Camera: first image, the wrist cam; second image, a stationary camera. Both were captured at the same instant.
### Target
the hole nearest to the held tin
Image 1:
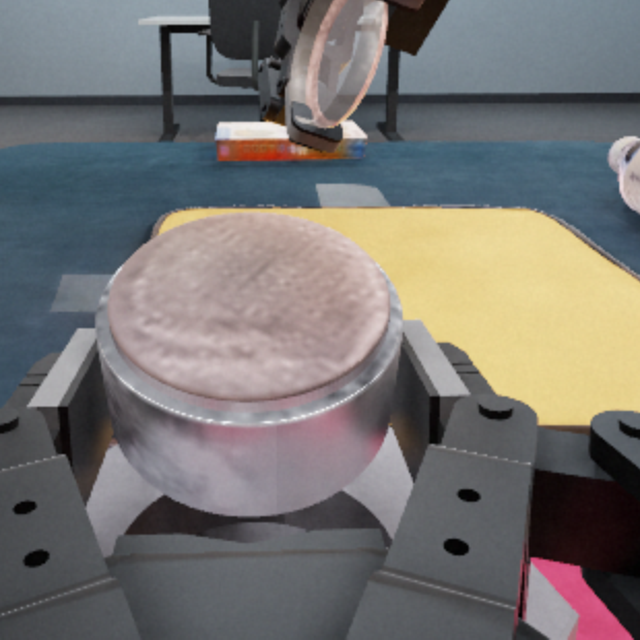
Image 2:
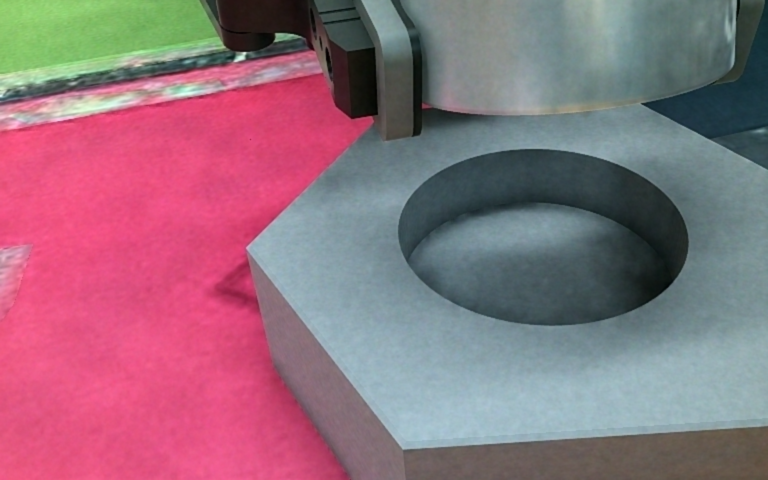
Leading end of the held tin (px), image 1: (250,391)
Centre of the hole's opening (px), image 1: (255,562)
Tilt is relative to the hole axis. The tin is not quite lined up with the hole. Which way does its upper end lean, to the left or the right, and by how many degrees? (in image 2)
To the left, 7°
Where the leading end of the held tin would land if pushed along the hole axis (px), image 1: (252,544)
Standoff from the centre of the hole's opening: 39.1 mm
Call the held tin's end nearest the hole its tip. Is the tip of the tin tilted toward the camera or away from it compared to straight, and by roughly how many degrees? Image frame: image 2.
Toward the camera, 15°
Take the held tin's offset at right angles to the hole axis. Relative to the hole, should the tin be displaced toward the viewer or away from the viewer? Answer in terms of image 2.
Away from the viewer
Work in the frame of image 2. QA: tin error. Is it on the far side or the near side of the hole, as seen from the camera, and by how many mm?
Near side, 4.2 mm
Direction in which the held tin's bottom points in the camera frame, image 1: [0.01, 0.84, 0.54]
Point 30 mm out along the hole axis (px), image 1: (255,443)
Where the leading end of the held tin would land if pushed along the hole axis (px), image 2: (551,237)
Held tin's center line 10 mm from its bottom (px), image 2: (562,20)
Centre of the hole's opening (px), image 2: (539,225)
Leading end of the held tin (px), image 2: (564,75)
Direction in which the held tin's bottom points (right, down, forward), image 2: [0.13, 0.92, 0.38]
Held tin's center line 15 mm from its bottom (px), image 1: (250,338)
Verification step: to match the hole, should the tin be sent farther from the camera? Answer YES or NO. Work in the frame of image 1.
NO
